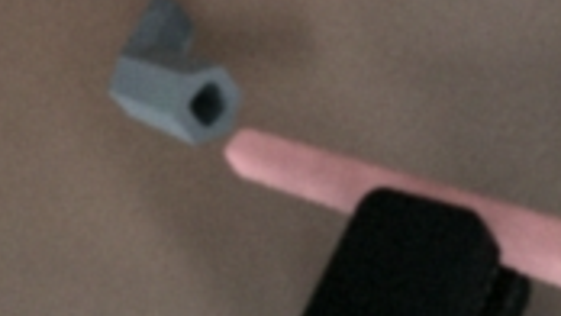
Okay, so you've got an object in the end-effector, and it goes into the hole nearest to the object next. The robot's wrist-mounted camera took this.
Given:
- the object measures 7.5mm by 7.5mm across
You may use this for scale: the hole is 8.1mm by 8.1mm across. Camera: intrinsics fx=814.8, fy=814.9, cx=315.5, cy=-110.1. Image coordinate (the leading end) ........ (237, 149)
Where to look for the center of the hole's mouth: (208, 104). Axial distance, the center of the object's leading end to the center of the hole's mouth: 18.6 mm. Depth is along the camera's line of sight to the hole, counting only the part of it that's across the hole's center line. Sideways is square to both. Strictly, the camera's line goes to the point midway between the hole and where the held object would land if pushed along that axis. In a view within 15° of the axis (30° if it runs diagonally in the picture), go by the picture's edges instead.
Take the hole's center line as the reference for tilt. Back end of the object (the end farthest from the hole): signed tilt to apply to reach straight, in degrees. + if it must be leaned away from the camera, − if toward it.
-4.7°
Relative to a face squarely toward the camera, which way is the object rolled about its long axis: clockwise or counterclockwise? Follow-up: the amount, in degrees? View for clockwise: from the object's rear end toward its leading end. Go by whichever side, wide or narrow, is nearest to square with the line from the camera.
30.4° clockwise
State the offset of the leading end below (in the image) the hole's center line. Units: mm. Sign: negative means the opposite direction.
+6
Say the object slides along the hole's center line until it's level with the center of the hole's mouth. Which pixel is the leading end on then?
(190, 129)
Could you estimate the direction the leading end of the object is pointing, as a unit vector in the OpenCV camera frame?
[-0.69, 0.03, 0.72]
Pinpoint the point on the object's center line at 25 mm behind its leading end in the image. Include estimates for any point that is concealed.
(326, 177)
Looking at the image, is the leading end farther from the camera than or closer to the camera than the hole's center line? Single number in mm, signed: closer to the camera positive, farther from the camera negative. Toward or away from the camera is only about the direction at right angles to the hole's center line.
+2
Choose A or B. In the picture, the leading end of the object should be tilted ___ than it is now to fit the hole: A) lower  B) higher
B
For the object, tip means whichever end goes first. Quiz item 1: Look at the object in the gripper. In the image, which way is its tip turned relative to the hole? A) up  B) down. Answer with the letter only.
B
